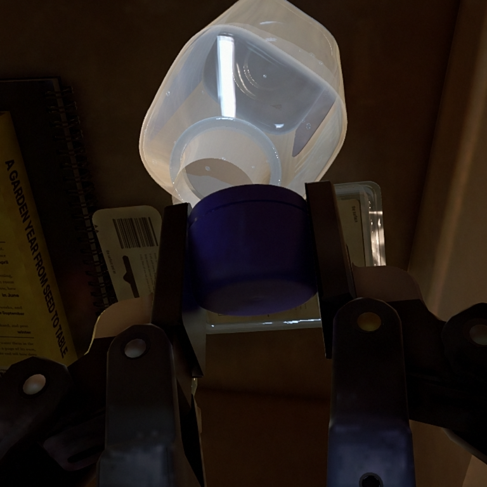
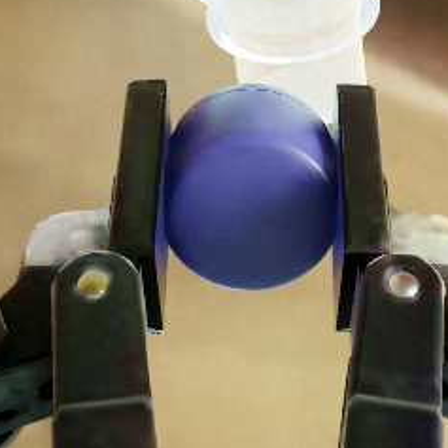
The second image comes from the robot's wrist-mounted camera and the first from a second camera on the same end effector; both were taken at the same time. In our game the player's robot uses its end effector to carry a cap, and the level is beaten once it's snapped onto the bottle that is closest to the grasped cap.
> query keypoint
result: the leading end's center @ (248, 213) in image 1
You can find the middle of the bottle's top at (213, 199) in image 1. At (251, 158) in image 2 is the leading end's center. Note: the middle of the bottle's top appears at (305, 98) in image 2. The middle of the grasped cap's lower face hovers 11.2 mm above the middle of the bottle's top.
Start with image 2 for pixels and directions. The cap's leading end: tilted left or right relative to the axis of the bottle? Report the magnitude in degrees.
2° right
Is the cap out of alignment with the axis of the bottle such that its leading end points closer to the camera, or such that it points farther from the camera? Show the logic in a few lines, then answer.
If it were straight, the cap would be seen about 63° from end-on
It's seen about 25° from end-on
Its rear end leans 63 - 25 = 38° closer to the camera, so its leading end points farther from the camera
Final answer: farther
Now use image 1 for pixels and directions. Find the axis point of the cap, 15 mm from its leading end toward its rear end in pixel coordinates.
(254, 271)
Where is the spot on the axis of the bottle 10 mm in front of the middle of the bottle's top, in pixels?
(206, 216)
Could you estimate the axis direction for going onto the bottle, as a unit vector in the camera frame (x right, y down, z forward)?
[0.13, -0.49, 0.86]
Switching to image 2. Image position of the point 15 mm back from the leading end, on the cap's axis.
(251, 197)
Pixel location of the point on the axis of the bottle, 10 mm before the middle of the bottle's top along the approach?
(311, 146)
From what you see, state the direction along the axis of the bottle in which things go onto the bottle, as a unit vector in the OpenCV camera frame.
[-0.13, -0.87, 0.48]
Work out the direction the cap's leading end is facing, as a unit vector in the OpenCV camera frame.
[-0.06, -0.40, 0.92]
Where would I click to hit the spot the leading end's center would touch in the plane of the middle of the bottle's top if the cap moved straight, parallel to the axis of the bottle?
(245, 103)
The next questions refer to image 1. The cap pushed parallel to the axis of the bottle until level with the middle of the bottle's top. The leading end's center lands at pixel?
(254, 194)
